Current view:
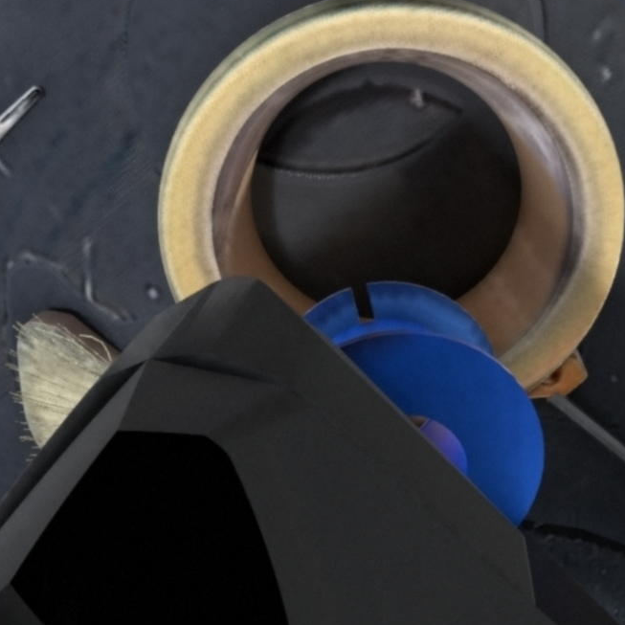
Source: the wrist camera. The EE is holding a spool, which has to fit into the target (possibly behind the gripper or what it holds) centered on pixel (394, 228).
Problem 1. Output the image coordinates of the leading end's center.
[385, 394]
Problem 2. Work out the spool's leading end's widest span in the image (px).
228 px
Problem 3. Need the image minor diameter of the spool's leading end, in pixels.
208 px
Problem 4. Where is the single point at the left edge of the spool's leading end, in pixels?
[271, 409]
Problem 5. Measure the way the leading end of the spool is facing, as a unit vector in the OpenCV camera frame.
[-0.08, -0.42, 0.90]
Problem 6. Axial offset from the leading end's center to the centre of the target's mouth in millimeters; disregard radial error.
Can't tell exactly when looking along the axis: probably 7 to 22 mm. A look from the side would settle it.
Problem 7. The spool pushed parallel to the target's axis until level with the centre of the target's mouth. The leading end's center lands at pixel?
[384, 371]
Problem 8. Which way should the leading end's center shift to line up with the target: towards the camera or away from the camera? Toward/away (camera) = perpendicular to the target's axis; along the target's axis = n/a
Towards
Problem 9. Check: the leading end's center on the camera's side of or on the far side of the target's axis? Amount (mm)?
Far side, 34 mm
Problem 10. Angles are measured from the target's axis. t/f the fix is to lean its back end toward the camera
false
